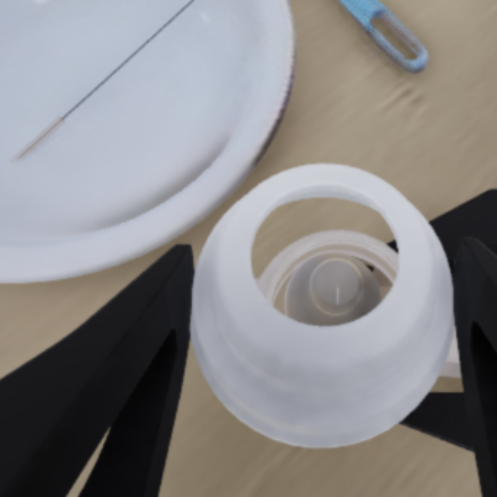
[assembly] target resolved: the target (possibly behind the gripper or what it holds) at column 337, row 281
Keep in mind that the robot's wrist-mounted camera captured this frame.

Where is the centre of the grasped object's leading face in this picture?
x=323, y=299
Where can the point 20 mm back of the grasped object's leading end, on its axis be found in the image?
x=325, y=258
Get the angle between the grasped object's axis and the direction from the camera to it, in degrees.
19.6°
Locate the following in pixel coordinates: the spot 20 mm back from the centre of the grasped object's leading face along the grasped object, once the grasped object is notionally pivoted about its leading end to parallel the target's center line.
x=325, y=278
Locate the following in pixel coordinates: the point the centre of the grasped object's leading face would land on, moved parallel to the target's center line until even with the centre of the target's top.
x=322, y=308
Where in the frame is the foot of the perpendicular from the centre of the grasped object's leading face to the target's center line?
x=339, y=271
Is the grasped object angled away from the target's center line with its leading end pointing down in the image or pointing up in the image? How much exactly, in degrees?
down, 9.7°
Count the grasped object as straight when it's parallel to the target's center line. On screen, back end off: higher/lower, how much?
Higher, 9.7°
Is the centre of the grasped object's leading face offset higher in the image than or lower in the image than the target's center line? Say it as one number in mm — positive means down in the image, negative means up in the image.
6
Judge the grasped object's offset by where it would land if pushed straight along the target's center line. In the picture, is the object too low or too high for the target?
It's too low in the picture.
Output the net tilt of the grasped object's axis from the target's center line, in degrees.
9.7°
